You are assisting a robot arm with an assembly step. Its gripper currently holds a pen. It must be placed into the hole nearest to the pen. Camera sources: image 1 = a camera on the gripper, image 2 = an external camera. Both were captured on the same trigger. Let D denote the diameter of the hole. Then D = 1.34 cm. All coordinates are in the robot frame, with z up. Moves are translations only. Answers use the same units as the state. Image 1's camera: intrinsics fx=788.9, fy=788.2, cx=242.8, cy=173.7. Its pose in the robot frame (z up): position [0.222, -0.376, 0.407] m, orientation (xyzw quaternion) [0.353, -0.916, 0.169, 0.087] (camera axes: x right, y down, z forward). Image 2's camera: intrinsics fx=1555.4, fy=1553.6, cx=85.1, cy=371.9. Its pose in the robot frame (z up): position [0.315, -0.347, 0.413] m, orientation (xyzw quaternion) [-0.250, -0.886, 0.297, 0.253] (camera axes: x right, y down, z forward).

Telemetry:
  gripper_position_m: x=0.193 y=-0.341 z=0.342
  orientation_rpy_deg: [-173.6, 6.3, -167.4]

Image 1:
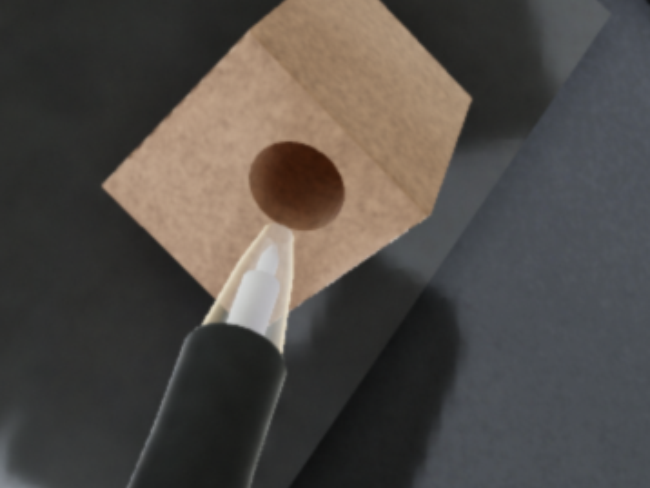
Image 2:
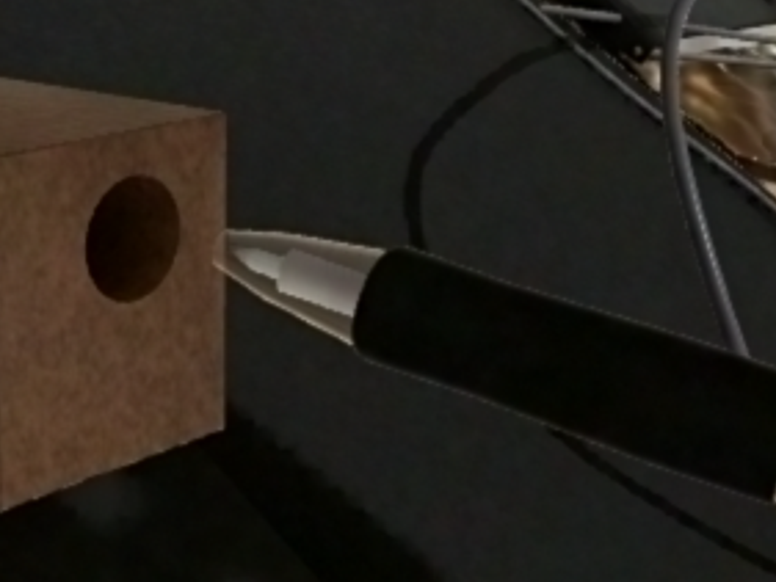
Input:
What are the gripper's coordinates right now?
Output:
x=0.193 y=-0.341 z=0.342
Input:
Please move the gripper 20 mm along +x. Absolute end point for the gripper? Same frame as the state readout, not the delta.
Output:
x=0.213 y=-0.341 z=0.342
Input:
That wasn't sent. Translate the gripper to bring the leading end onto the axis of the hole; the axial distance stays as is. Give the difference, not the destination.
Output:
x=0.001 y=0.000 z=-0.001
